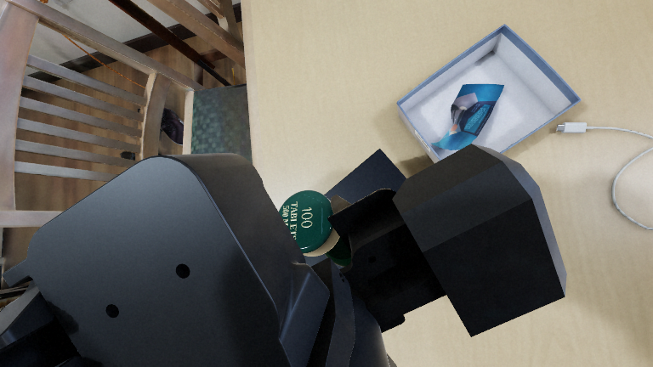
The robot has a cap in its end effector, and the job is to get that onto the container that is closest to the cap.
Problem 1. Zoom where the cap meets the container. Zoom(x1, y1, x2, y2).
zoom(250, 150, 390, 290)
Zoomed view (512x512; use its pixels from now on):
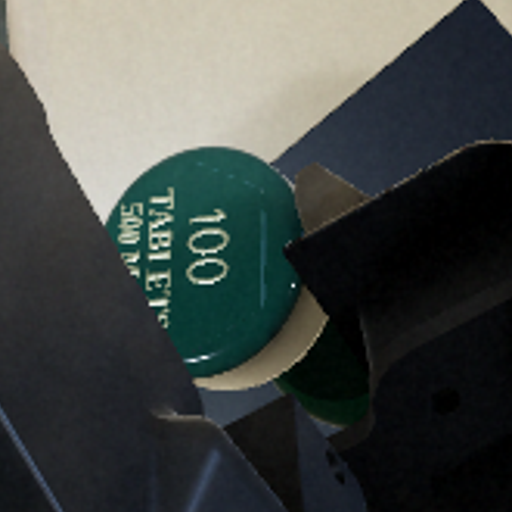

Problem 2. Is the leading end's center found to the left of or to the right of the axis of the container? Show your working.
Leading end at (235, 279), container at (331, 323)
Gap along the axis ≈ 31.2 mm
Pushed straight on, it lands at (281, 275)
Its miss has a component of 50.0 px to the left
Scale that way ≈ 4.67 px/mm
Offset = 50.0 / 4.67 = 10.7 mm
So: Left

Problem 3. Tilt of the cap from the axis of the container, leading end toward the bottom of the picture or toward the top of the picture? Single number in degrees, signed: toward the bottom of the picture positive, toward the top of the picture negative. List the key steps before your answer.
Leading end at (235, 279)
10 mm back along its center line: (212, 266)
If it were straight, that would be at (217, 280)
The difference has a component of 14.1 px toward the top of the picture
At about 5.87 px/mm, that's 14.1 / 5.87 = 2.4 mm
Its back end leans asin(2.4 / 10) = 14° that way, so its leading end points toward the bottom of the picture
So: 14

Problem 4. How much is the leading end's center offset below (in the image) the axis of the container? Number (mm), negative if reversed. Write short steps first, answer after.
Leading end at (235, 279), container at (331, 323)
Gap along the axis ≈ 31.2 mm
Pushed straight on, it lands at (281, 275)
Its miss has a component of 47.8 px toward the top of the picture
Scale that way ≈ 4.91 px/mm
Offset = 47.8 / 4.91 = 9.7 mm
So: -9.7

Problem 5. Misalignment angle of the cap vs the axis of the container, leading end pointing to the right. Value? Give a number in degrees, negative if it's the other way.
7

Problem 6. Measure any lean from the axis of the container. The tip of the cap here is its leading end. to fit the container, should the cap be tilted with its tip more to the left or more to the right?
left
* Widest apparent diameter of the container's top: 155 px
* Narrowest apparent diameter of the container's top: 146 px
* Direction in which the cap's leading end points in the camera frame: [0.37, 0.34, 0.86]
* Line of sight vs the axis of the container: 13°
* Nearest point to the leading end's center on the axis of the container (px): (292, 335)
